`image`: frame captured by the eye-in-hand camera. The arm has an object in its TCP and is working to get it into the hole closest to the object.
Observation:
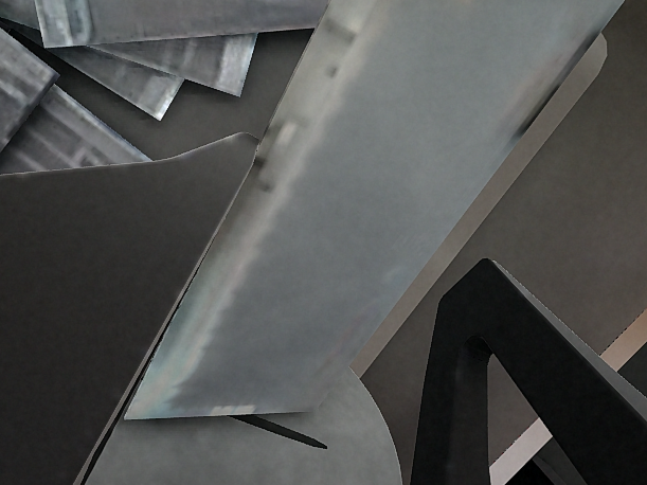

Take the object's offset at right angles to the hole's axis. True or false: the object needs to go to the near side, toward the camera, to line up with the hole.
False
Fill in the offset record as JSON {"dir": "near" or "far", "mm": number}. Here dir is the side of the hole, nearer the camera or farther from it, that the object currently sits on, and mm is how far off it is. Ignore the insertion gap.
{"dir": "near", "mm": 4.1}
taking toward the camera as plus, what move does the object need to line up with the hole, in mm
-4.1 mm
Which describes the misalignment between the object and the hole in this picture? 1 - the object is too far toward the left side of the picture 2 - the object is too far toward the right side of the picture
1
